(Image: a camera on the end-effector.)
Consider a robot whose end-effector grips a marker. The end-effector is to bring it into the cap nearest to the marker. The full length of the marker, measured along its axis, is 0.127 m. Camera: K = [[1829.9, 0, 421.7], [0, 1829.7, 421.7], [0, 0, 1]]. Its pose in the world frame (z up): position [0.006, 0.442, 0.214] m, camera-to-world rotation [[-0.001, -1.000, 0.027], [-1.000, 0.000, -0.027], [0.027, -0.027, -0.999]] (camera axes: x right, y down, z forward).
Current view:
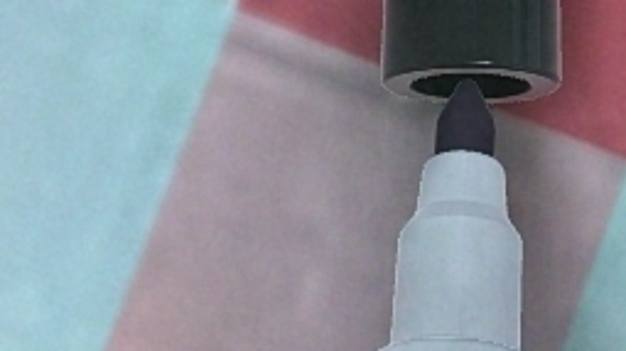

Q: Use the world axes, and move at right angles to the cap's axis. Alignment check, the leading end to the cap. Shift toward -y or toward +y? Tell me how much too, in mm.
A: -y, 0.6 mm
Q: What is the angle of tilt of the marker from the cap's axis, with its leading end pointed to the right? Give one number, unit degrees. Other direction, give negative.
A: 2
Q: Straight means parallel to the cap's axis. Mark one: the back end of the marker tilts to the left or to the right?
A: left
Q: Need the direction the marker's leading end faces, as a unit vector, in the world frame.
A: [0.96, -0.06, -0.27]
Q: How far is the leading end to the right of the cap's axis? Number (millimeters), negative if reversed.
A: -0.2
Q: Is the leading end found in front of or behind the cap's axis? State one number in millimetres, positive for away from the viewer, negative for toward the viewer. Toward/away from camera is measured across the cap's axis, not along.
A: -7.1
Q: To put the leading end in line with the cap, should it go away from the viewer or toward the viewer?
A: away
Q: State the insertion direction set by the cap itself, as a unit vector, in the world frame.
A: [1.00, -0.02, 0.00]
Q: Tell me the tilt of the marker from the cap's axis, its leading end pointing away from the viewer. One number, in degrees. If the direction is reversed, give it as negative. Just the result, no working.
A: 16
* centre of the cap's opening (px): (470, 86)
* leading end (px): (467, 81)
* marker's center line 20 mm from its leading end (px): (457, 295)
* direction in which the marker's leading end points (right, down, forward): [0.05, -0.95, 0.30]
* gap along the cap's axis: 1.1 mm
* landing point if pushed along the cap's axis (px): (468, 69)
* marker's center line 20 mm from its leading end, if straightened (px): (464, 310)
